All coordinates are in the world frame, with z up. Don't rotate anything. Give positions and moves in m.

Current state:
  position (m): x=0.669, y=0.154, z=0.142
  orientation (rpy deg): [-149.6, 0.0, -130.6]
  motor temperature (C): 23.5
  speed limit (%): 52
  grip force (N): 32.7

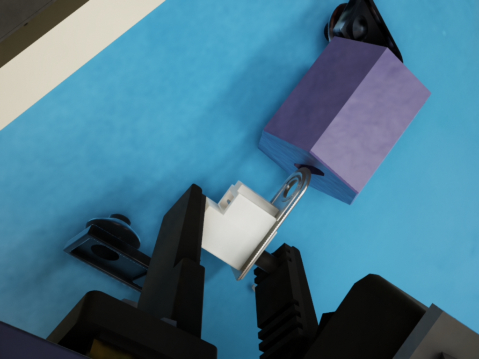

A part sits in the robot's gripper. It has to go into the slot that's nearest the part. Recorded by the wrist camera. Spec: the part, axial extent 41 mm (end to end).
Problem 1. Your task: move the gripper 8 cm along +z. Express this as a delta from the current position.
x=0.000, y=0.000, z=0.080
